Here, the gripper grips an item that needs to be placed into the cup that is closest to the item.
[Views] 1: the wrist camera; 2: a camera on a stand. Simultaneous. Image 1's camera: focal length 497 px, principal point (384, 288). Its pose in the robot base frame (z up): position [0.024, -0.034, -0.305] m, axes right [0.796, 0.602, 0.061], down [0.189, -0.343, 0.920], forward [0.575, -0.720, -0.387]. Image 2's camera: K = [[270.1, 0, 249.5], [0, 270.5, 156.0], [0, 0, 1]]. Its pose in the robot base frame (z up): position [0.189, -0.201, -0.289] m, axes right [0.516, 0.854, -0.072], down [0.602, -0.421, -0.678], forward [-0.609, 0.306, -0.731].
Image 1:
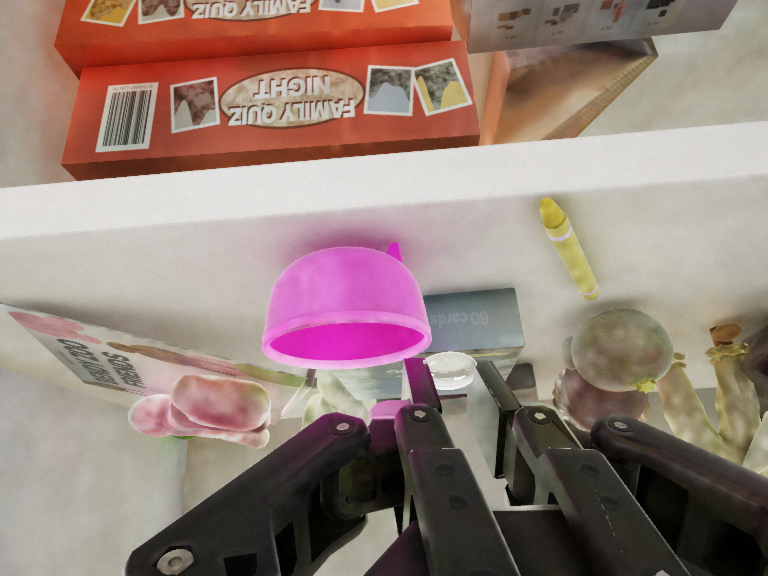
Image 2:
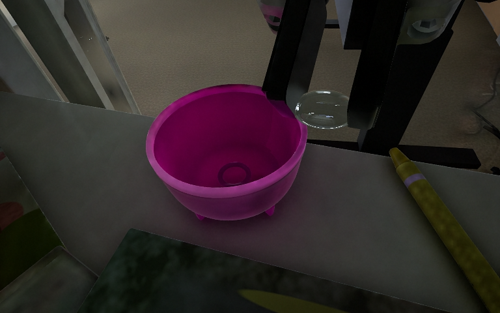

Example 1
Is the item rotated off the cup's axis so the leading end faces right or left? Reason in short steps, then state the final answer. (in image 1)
Leading end at (447, 362)
10 mm back along its center line: (450, 389)
If it were straight, that would be at (450, 392)
The difference has a component of 1.0 px left
At about 3.07 px/mm, that's 1.0 / 3.07 = 0.3 mm
Its tail end leans asin(0.3 / 10) = 2° that way, so its leading end points right
Answer: Right
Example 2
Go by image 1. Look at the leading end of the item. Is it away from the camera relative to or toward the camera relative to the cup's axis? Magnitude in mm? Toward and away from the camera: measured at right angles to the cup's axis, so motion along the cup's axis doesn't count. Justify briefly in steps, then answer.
Image 1: leading end at (447, 362), cup at (348, 348)
Image 2: leading end at (323, 118), cup at (226, 127)
Let g be the gap along the axis, d the offset away from image 1's camera, and s the offset to the right in image 1
s ≈ 33.6 mm
In image 1 it looks 6.2 mm out along the axis: 0.96 g + 0.28 d - 0.03 s = 6.2
In image 2 it looks -2.5 mm out along the axis: 0.76 g - 0.56 d - 0.32 s = -2.5
Solving: g = 8.5 mm, d = -3.3 mm
Answer: 3.3 mm toward
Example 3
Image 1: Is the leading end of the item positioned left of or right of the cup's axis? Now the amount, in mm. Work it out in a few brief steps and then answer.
Leading end at (447, 362), cup at (348, 348)
Gap along the axis ≈ 8.3 mm
Pushed straight in, it lands at (444, 338)
Its miss has a component of 97.0 px right
Scale that way ≈ 2.89 px/mm
Offset = 97.0 / 2.89 = 33.6 mm
Answer: 33.6 mm right
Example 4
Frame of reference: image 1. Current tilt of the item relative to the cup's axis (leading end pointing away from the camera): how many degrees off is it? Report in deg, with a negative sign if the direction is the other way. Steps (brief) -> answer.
Leading end at (447, 362)
10 mm back along its center line: (450, 389)
If it were straight, that would be at (450, 392)
The difference has a component of 1.5 px toward the camera
At about 0.64 px/mm, that's 1.5 / 0.64 = 2.3 mm
Its tail end leans asin(2.3 / 10) = 13° that way, so its leading end points away from the camera
Answer: 13
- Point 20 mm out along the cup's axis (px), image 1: (350, 405)
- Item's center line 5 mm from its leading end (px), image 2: (325, 103)
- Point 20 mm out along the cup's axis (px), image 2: (217, 79)
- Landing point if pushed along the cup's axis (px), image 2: (320, 137)
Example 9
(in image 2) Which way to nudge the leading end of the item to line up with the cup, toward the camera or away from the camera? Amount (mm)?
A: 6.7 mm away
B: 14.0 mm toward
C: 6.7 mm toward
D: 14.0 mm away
A
